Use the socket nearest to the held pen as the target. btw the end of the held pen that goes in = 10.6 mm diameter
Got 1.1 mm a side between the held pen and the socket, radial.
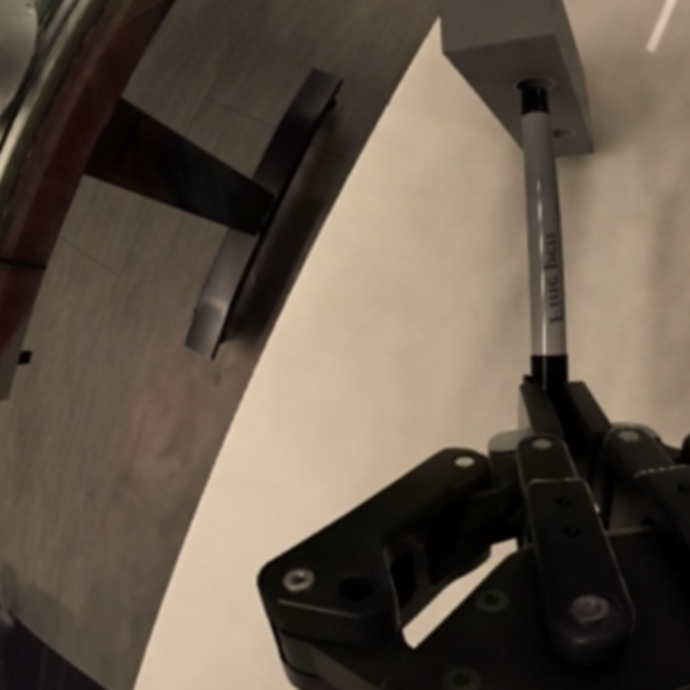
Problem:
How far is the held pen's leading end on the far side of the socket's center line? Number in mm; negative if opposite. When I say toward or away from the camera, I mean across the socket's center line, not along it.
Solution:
-2.3
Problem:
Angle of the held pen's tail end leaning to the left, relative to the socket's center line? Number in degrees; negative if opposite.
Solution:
0.7
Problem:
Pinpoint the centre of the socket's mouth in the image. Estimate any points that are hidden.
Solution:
(534,85)
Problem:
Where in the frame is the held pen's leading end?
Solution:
(534,91)
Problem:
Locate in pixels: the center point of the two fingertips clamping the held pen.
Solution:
(550,412)
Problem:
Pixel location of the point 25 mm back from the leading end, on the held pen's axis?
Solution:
(539,162)
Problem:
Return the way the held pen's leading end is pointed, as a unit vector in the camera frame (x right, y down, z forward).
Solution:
[-0.03, -1.00, 0.03]
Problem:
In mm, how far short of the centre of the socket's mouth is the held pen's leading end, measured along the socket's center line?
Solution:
3.2 mm
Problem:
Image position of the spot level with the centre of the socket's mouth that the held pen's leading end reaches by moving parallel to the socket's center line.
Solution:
(533,82)
